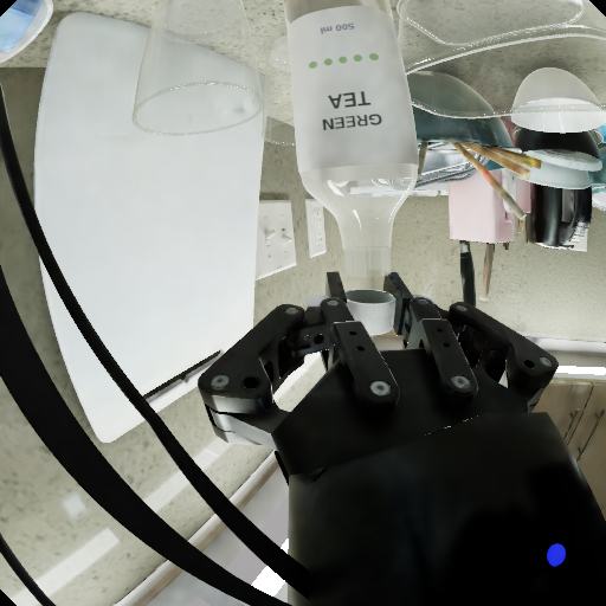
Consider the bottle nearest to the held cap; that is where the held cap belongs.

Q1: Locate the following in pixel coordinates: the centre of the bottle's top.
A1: [367, 273]

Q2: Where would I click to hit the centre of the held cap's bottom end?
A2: [368, 296]

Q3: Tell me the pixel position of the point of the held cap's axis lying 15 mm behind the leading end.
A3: [366, 322]

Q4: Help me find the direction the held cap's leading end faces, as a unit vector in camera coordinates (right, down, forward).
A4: [-0.01, -0.95, -0.31]

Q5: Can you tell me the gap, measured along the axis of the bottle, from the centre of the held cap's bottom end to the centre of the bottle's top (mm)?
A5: 11 mm

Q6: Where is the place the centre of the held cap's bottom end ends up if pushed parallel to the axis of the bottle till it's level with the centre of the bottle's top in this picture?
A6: [367, 275]

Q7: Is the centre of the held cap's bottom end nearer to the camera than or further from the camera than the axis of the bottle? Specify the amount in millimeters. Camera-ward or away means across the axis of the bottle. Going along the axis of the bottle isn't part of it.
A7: Hard to tell from this view: probably between 15 mm nearer and 1 mm nearer. I'd look again from closer, or from another side.

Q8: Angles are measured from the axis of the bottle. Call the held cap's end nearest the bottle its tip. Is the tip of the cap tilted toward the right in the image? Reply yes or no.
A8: yes

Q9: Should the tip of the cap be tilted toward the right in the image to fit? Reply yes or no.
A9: no
